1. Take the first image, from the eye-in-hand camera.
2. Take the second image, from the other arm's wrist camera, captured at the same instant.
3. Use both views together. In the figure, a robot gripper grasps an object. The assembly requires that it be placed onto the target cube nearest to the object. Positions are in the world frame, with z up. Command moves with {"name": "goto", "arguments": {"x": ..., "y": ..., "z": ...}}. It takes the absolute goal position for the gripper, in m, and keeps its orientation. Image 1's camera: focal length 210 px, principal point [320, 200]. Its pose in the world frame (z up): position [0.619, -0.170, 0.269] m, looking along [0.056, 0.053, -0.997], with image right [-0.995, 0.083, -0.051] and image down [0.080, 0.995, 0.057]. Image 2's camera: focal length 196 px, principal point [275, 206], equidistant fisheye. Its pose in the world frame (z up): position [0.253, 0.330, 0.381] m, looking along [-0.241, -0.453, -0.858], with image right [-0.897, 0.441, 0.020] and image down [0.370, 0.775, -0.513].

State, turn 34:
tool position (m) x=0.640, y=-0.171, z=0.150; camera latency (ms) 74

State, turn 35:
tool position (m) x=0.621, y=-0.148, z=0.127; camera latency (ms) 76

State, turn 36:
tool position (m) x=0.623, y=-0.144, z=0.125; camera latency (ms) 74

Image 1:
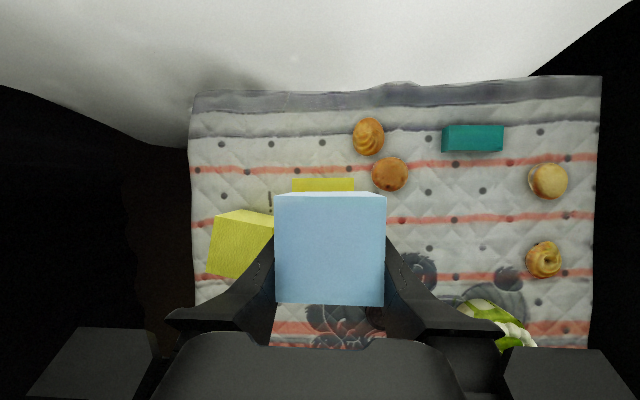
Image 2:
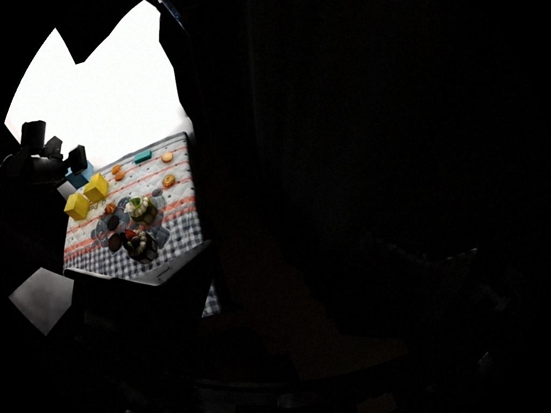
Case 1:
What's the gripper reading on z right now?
0.125 m
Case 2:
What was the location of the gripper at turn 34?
x=0.640, y=-0.171, z=0.150
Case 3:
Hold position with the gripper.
{"name": "goto", "arguments": {"x": 0.623, "y": -0.144, "z": 0.125}}
